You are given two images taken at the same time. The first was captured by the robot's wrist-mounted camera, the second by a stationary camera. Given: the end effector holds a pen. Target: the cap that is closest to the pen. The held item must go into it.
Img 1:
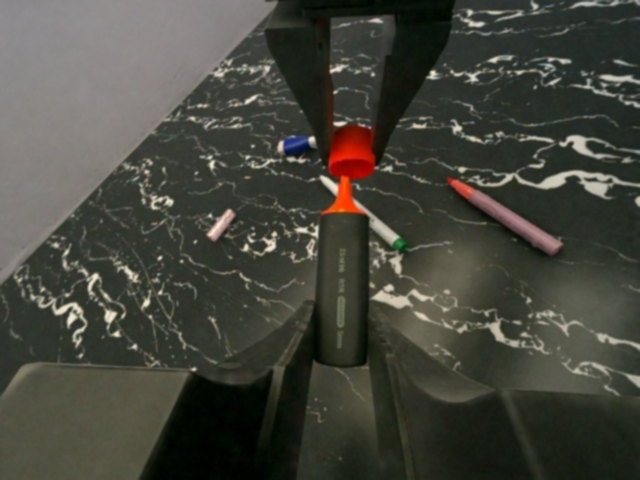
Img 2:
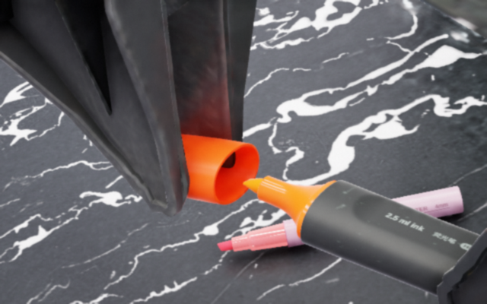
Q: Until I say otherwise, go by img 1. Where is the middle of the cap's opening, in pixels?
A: x=351, y=169
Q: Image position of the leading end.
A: x=345, y=176
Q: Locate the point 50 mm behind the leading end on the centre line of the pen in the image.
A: x=342, y=258
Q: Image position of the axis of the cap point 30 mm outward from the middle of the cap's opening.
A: x=350, y=208
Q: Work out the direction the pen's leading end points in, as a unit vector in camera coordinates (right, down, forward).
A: [0.05, -0.93, 0.37]
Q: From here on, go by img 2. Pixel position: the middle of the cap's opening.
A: x=236, y=173
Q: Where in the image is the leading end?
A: x=246, y=180
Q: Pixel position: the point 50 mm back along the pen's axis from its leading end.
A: x=391, y=238
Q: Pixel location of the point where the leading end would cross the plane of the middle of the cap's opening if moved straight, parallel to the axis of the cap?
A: x=230, y=177
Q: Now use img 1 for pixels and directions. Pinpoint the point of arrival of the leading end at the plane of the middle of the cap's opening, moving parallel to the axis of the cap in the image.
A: x=345, y=169
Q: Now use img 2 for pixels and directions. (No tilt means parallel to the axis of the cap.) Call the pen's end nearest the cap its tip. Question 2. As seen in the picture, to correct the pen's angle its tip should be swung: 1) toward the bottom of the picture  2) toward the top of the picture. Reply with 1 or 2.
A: 1
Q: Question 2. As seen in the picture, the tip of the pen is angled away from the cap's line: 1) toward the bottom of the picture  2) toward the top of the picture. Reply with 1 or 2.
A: 2
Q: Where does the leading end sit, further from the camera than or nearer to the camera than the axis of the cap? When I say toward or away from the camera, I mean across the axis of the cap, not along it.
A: Nearer
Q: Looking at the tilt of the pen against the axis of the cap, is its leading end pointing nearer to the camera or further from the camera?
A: Nearer
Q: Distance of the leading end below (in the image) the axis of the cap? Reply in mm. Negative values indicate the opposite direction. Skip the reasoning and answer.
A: 1.6
